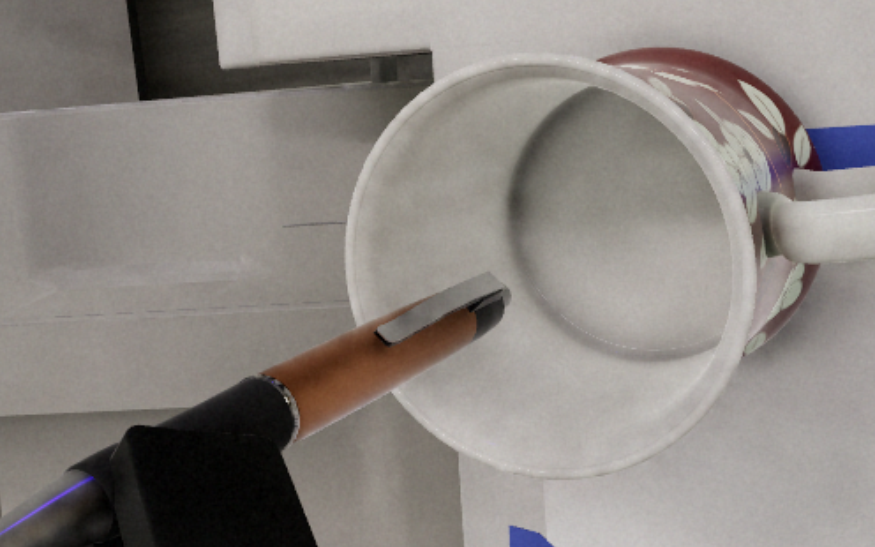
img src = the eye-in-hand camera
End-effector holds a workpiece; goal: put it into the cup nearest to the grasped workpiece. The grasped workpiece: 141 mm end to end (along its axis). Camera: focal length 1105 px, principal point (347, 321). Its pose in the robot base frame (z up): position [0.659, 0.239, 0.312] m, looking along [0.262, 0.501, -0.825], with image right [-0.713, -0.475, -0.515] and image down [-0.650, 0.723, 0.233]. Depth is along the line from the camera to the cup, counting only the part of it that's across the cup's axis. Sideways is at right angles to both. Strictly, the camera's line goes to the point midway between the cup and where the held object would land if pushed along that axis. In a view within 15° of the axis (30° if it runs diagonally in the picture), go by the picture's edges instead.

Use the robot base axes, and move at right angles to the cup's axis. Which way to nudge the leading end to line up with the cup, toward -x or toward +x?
-x
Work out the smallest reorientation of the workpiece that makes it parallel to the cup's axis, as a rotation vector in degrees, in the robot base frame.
[0, -1, 0]
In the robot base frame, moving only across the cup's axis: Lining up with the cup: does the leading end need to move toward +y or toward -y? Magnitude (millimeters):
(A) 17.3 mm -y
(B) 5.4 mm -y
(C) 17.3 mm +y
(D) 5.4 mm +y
B
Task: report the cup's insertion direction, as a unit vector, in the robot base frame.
[0.00, 0.00, -1.00]
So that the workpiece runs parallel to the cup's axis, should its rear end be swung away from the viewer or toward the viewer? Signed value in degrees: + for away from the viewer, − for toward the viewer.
0
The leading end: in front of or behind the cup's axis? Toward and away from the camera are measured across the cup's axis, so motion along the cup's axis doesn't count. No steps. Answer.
behind
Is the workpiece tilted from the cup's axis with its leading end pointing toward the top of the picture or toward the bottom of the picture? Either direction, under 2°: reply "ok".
ok
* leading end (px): (499, 295)
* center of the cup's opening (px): (530, 272)
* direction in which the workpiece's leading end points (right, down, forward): [0.52, -0.23, 0.82]
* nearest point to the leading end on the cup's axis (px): (517, 279)
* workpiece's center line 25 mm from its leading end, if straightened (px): (447, 322)
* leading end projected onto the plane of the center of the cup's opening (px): (513, 287)
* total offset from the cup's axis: 5.5 mm
